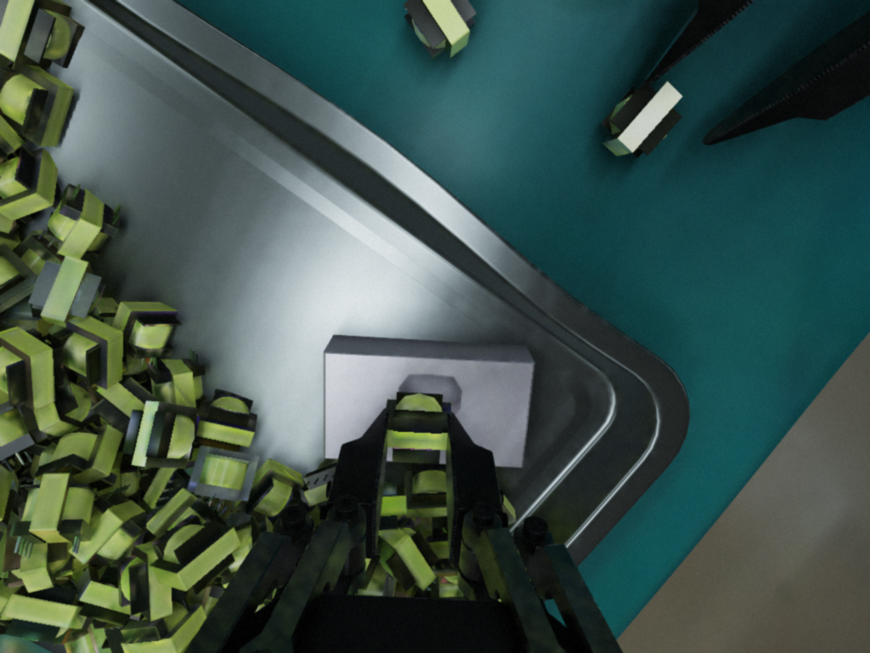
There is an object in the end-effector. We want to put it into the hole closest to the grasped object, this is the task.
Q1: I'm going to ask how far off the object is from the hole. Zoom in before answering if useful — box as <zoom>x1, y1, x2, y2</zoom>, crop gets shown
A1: <zoom>350, 320, 520, 490</zoom>
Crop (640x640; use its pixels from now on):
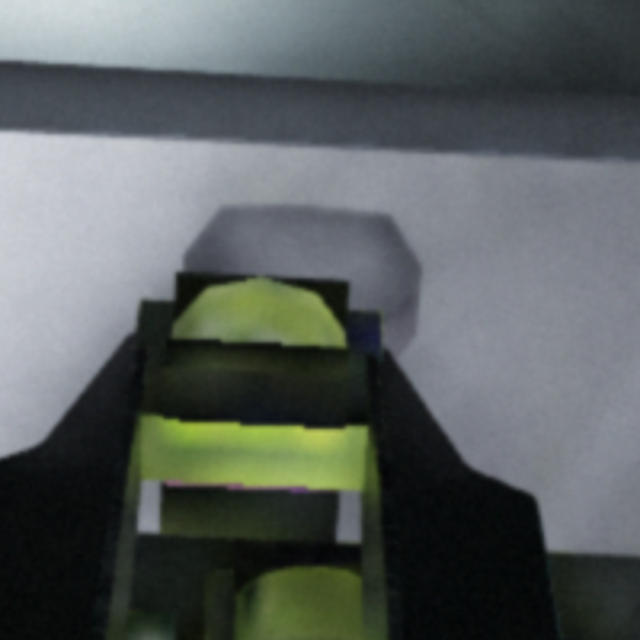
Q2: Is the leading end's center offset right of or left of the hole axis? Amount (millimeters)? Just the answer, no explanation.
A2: Left, 4.2 mm
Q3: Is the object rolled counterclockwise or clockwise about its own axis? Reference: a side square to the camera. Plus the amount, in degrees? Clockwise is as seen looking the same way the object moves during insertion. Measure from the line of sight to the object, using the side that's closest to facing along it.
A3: 0°
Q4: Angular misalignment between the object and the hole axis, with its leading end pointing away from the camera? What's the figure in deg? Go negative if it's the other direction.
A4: -10
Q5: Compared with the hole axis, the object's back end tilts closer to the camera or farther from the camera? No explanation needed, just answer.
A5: Farther
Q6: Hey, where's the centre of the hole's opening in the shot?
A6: [300, 295]
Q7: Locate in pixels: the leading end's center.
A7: [259, 336]
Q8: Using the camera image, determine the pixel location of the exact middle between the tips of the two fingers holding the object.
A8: [257, 353]
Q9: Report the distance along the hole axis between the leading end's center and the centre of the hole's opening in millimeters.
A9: 11.5 mm
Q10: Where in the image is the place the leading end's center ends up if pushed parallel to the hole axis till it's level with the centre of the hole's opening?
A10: [261, 289]
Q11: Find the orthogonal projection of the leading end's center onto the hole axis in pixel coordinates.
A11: [300, 341]
